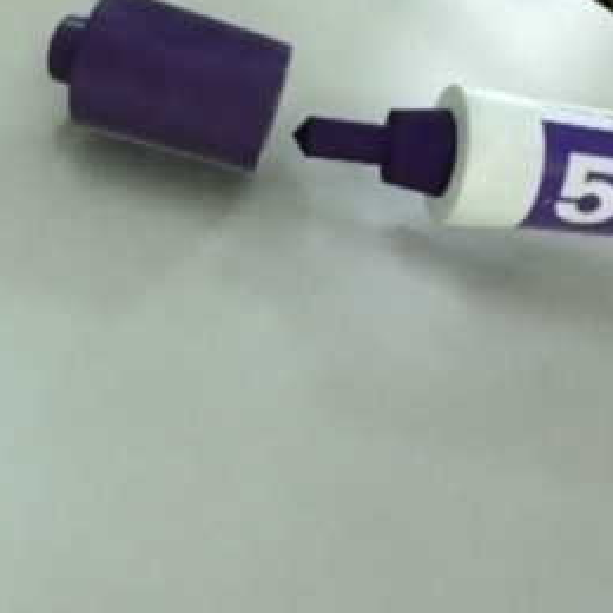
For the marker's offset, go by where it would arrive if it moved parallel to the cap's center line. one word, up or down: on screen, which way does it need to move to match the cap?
up
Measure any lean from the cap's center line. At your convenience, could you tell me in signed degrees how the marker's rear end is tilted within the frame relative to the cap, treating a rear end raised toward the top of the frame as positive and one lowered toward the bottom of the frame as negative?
+10°
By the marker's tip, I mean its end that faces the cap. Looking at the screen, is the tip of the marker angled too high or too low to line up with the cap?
Too low
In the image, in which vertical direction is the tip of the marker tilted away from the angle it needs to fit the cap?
Down
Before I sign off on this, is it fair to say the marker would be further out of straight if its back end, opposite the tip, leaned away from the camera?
Yes
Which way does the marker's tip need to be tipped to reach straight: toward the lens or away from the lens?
Away from the lens, by 5°.
